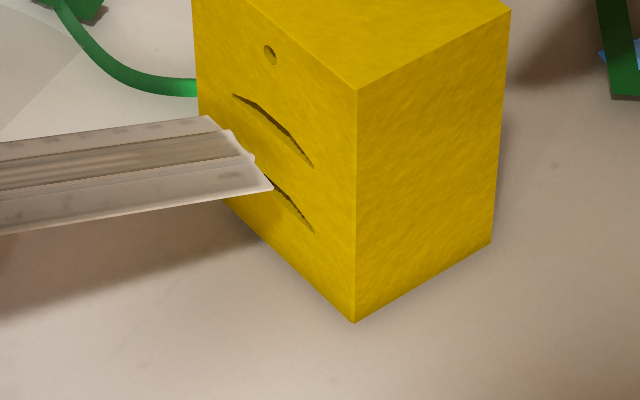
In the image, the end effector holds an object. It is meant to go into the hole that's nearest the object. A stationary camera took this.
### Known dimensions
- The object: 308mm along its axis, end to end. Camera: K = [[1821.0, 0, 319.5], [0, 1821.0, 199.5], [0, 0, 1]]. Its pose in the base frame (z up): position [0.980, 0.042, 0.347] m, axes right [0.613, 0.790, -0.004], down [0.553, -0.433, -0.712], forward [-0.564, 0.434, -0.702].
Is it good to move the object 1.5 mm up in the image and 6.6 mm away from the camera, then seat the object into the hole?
No. That move goes the wrong way. Swing the object's tail end 16 degrees down in the image and 11 degrees away from the camera, pivoting on its leading end. Shift the object 1.5 mm up in the image and 6.6 mm towards the camera. Then push it straight in.
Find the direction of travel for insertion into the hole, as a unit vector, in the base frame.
[0.00, 1.00, 0.00]
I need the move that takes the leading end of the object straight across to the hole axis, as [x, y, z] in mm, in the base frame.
[3.3, 0.0, 5.9]
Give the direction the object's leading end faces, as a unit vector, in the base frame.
[0.08, 0.94, -0.32]
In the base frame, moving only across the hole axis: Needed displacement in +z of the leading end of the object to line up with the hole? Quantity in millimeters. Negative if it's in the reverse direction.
+5.9
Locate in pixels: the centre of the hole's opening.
[272, 124]
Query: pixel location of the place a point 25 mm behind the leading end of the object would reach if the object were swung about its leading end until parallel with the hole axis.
[157, 191]
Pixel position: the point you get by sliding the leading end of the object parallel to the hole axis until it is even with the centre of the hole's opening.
[265, 135]
